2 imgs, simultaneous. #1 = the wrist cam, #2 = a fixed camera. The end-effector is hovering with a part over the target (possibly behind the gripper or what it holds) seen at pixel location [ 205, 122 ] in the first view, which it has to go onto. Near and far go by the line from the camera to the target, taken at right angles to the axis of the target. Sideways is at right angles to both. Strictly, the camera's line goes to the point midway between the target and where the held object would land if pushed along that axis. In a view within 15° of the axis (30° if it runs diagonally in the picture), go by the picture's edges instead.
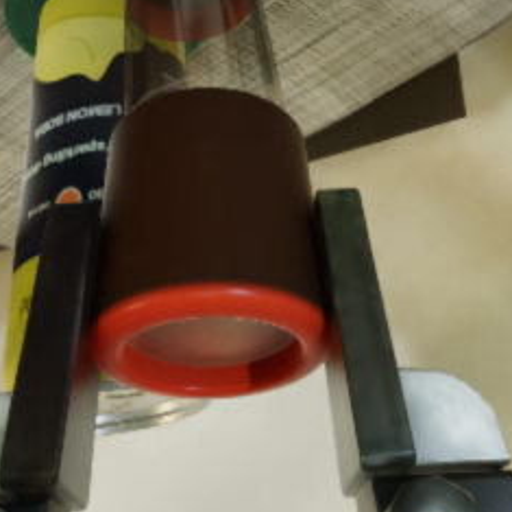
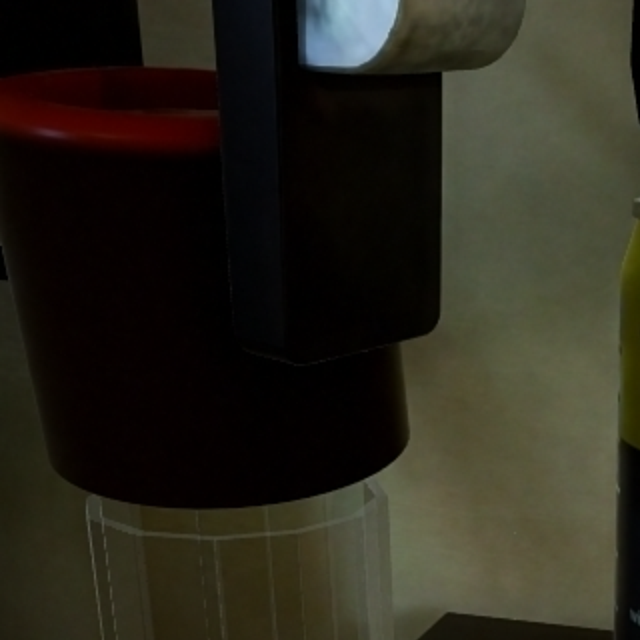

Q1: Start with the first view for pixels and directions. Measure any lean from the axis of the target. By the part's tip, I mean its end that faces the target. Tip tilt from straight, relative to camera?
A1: 7° away from the camera.
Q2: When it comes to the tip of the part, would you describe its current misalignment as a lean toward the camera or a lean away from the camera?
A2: Away
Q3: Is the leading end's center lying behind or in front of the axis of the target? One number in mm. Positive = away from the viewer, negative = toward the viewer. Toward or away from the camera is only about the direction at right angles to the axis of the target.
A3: -0.2
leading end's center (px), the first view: (207, 153)
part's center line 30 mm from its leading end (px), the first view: (207, 307)
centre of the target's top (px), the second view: (242, 497)
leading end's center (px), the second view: (237, 439)
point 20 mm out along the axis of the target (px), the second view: (228, 326)
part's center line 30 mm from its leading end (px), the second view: (205, 172)
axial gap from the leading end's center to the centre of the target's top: 7.1 mm
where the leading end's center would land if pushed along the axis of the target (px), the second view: (242, 497)
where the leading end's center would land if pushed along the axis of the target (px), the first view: (204, 122)
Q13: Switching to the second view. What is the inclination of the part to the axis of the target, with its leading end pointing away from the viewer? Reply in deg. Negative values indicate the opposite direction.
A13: 9
